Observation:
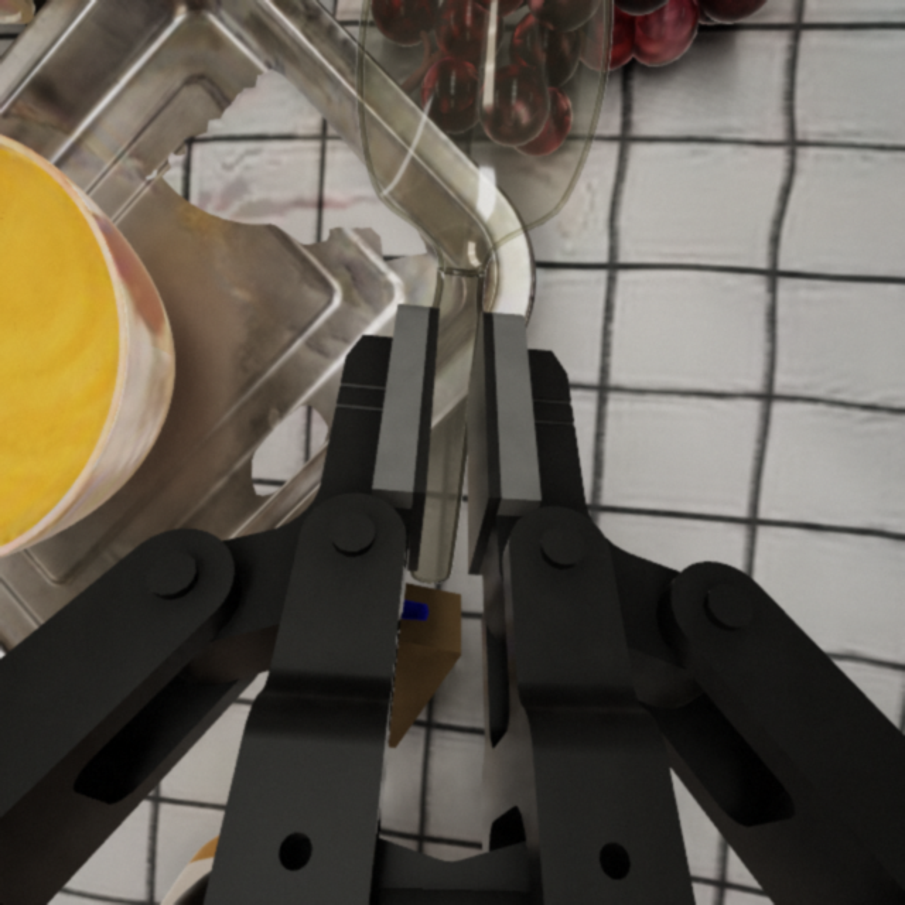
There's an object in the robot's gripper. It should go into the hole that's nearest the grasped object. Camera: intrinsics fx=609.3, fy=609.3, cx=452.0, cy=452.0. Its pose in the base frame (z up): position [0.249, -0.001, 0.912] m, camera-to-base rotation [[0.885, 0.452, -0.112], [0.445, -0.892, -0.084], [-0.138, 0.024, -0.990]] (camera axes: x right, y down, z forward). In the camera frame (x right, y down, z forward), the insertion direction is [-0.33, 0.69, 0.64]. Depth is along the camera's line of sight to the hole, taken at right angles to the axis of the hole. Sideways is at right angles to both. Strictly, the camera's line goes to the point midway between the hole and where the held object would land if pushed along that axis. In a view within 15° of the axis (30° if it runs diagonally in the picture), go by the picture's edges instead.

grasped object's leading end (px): (429, 583)
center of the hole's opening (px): (399, 608)
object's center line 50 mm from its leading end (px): (443, 436)
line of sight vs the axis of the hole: 35.2°
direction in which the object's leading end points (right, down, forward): [-0.08, 0.72, 0.69]
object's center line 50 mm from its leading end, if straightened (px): (506, 443)
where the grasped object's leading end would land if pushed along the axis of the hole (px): (428, 584)
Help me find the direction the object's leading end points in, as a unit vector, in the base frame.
[0.18, -0.73, -0.66]
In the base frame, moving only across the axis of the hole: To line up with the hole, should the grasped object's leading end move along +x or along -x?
-x
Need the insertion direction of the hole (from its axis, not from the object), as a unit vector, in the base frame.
[-0.05, -0.82, -0.57]
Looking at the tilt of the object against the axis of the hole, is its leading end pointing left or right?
right
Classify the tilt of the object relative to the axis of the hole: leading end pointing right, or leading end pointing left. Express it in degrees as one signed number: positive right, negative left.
+13.3
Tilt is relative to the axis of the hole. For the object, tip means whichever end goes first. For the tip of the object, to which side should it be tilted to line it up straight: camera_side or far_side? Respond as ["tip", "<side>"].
["tip", "camera_side"]
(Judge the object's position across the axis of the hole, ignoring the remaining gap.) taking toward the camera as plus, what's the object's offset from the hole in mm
-10 mm
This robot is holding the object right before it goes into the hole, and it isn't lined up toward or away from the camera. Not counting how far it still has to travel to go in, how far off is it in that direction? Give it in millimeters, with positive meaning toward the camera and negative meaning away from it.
-10 mm
